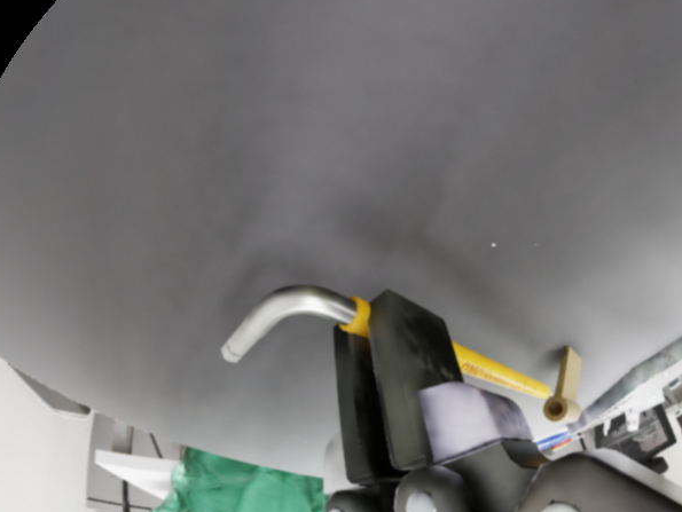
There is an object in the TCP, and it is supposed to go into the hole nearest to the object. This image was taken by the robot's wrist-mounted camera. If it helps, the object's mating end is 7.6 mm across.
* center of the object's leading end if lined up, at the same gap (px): (551, 407)

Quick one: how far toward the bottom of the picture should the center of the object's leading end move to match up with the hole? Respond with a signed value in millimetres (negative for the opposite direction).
7.2
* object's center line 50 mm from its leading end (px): (517, 381)

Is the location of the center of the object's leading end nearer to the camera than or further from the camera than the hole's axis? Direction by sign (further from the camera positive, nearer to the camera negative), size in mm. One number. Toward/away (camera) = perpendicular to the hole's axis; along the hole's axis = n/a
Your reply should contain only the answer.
3.2

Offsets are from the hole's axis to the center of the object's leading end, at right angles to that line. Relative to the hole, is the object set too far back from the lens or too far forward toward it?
Too far back from the lens, 3.2 mm.
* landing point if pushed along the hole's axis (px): (554, 395)
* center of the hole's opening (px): (555, 408)
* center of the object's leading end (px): (550, 393)
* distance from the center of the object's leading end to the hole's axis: 7.9 mm
